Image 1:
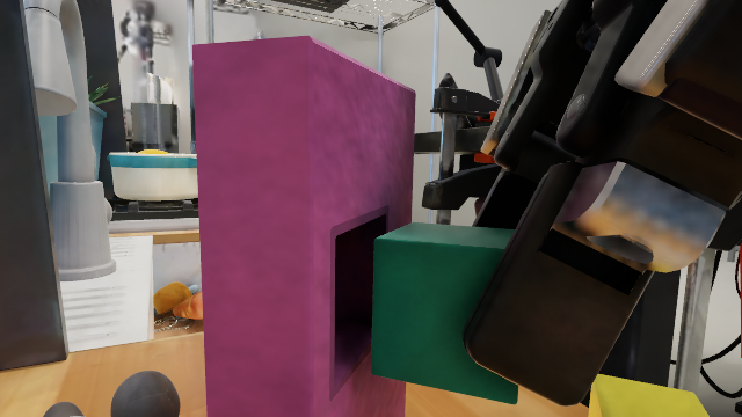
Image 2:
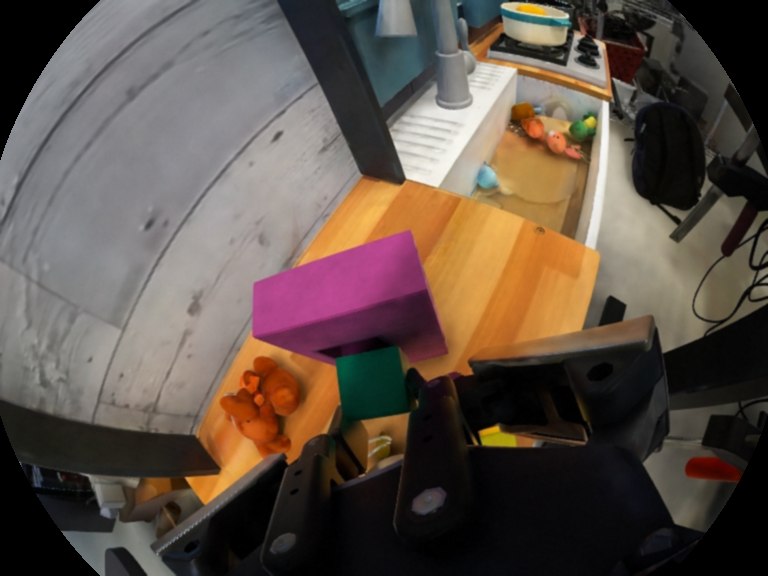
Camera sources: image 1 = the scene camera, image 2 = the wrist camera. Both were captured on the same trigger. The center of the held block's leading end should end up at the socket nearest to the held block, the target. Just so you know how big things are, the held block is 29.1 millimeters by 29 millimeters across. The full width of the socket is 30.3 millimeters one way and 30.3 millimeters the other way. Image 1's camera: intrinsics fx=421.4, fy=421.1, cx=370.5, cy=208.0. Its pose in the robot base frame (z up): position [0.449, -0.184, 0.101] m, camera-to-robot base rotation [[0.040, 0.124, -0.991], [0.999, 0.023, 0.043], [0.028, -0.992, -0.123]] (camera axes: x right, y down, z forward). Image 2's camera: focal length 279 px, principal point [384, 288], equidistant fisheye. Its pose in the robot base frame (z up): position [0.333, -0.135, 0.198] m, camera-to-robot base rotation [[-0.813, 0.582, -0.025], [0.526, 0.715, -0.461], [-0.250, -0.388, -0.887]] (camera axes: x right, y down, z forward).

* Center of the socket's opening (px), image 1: [363, 289]
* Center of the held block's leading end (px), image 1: [393, 289]
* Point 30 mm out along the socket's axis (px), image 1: [503, 309]
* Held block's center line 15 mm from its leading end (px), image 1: [456, 297]
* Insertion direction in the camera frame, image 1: [-0.94, -0.07, 0.34]
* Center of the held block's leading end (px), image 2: [374, 357]
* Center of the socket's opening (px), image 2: [357, 350]
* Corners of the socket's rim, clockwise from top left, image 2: [315, 351], [377, 336], [394, 349], [342, 361]
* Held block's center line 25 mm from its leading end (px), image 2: [382, 408]
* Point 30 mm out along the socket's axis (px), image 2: [367, 411]
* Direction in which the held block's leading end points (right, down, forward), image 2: [-0.16, -0.88, 0.44]
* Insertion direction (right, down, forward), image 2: [-0.17, -0.88, 0.44]
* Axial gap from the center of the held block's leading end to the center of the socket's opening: 5 mm
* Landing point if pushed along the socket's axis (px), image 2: [372, 348]
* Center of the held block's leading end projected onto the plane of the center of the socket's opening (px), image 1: [374, 286]

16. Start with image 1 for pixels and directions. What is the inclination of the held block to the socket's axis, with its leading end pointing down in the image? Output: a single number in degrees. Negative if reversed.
0.4

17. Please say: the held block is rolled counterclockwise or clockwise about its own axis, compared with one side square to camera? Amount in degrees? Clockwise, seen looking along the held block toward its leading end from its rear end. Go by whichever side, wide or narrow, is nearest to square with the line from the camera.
Counterclockwise, 17.2 degrees

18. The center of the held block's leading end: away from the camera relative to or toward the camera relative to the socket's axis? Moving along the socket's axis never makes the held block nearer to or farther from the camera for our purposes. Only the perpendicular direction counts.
Away

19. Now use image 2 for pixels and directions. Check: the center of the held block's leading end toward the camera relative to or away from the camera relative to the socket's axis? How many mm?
Toward, 1 mm

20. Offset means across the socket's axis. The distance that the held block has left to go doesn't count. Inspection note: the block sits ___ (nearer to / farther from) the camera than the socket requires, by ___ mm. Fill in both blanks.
Nearer to, 1 mm
